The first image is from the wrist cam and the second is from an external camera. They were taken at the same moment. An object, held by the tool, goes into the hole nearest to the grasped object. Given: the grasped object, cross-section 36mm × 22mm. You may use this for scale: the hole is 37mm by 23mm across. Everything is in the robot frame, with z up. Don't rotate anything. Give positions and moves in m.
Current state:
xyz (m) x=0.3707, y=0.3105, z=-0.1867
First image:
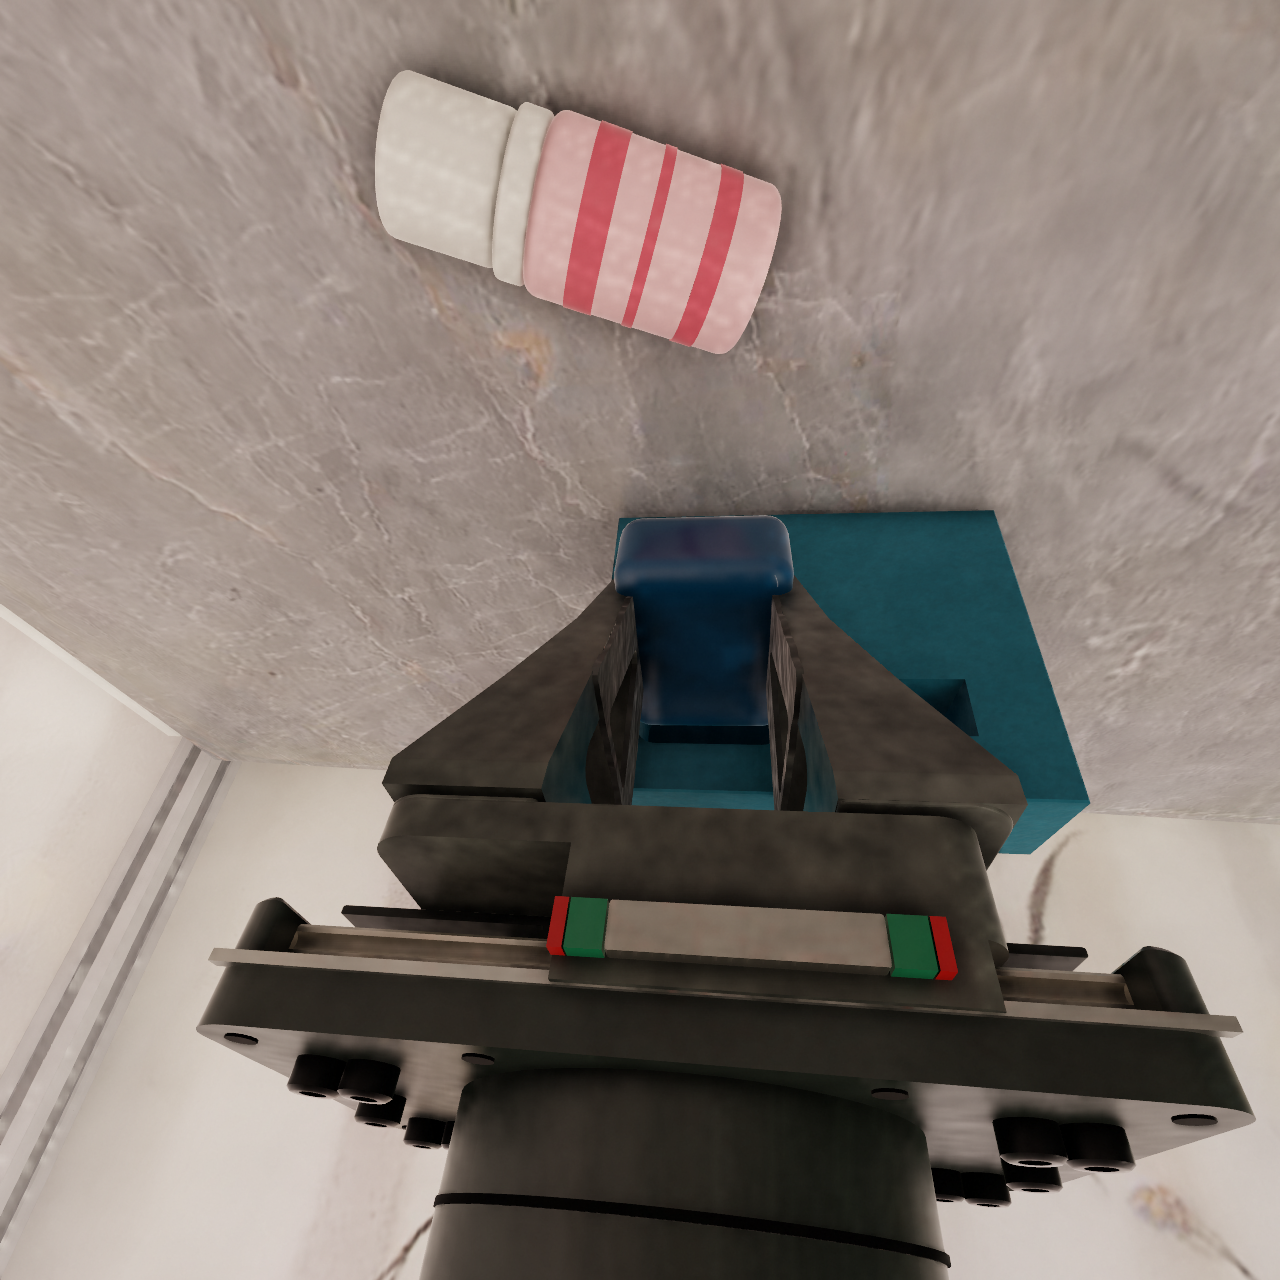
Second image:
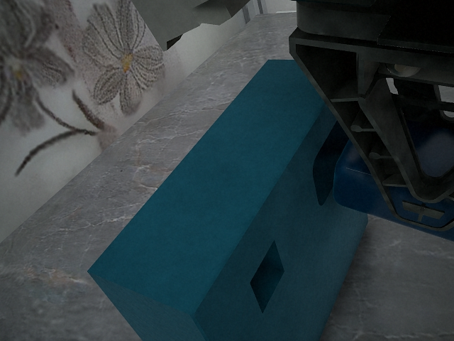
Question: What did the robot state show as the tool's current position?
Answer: x=0.3707, y=0.3105, z=-0.1867
